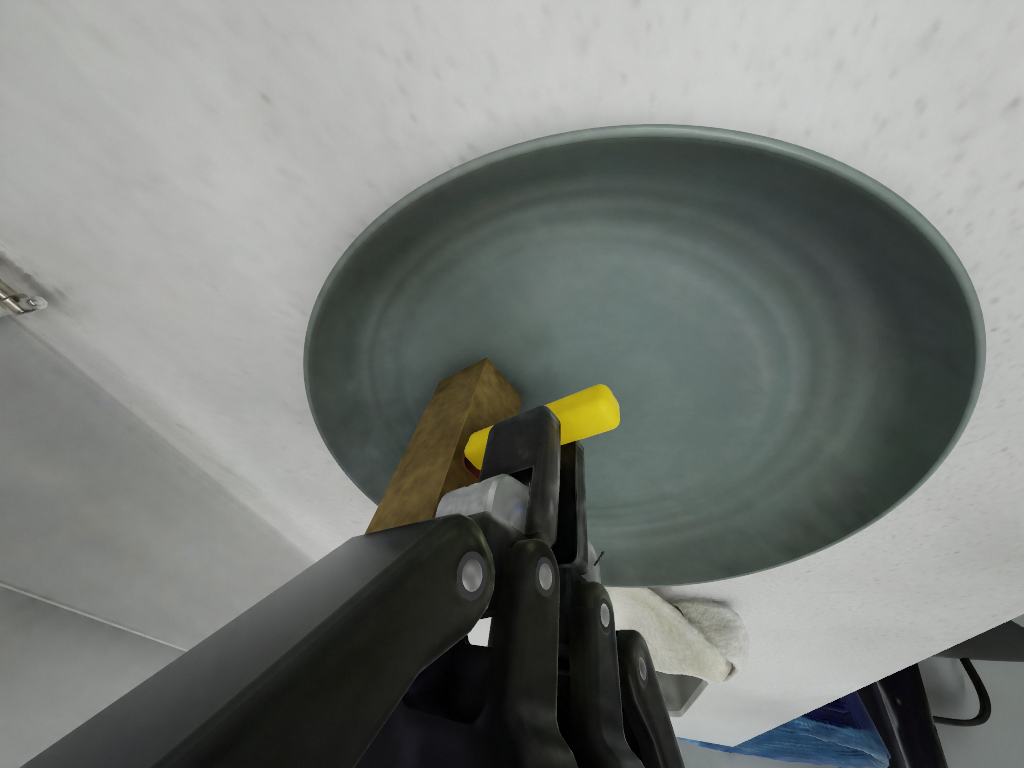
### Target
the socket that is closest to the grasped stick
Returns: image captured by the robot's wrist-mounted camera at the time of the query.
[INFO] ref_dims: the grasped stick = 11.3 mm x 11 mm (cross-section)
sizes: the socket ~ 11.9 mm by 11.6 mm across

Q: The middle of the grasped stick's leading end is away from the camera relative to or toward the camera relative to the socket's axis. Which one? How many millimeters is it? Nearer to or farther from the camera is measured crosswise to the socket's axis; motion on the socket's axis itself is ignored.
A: Toward, 4 mm

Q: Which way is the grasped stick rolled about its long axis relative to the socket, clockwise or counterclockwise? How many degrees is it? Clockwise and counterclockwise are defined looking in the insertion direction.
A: Clockwise, 5°

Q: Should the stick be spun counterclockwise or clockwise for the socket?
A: Counterclockwise

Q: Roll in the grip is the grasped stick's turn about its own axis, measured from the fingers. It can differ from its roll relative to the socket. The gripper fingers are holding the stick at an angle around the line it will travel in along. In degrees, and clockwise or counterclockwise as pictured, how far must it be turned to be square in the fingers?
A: 8 degrees, counterclockwise

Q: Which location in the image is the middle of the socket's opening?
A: [476, 460]

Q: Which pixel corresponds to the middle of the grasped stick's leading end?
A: [473, 452]

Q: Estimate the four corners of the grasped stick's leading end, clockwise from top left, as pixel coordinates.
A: [469, 432], [486, 451], [477, 473], [459, 454]

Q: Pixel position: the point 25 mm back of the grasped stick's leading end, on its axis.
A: [532, 432]

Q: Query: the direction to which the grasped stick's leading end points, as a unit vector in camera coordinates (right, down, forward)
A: [-0.80, 0.36, 0.48]

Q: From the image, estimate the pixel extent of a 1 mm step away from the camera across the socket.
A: 1.7

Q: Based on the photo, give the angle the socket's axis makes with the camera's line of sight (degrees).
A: 52°

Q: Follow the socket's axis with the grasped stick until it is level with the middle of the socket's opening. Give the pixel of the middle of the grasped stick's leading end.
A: [467, 455]
